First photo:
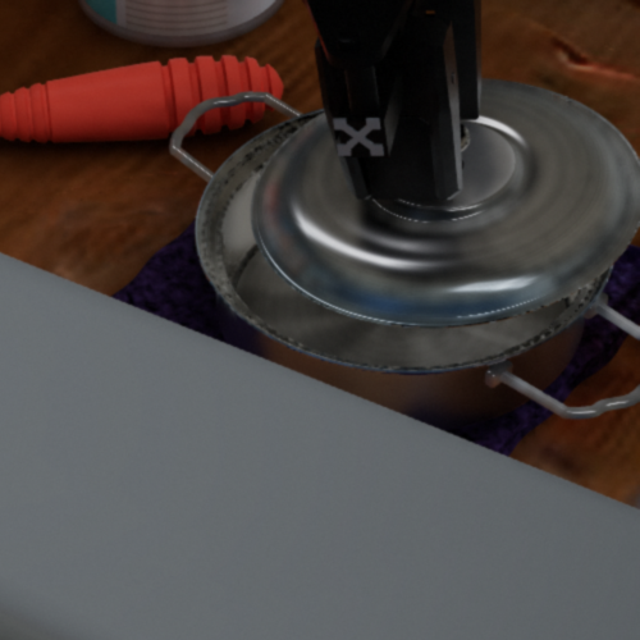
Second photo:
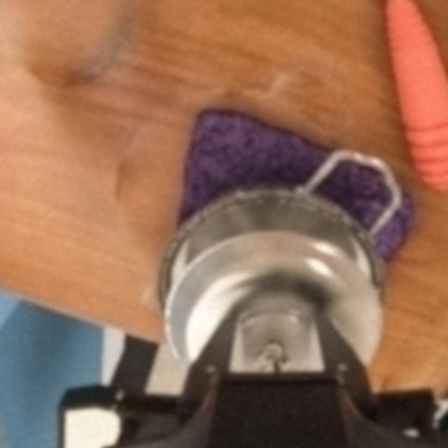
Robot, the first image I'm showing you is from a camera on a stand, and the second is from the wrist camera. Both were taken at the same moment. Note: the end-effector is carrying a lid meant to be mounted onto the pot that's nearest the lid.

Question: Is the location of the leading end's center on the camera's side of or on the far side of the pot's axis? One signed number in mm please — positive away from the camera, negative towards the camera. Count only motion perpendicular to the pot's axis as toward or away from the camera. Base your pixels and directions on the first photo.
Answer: 0
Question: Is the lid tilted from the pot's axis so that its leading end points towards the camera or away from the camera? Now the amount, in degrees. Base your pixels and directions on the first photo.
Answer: towards, 0.4°
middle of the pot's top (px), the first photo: x=404, y=231
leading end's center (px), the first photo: x=445, y=198
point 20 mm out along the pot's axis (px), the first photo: x=407, y=170
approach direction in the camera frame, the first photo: [0.08, 0.72, 0.69]
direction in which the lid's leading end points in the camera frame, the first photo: [0.18, 0.73, 0.67]
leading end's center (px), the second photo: x=273, y=333
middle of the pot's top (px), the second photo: x=270, y=301
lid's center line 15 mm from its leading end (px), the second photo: x=272, y=355
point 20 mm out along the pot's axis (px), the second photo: x=270, y=330
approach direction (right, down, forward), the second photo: [0.01, -0.50, 0.87]
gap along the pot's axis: 11 mm
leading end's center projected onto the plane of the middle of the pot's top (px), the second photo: x=273, y=317
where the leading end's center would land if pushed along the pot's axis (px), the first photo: x=442, y=233
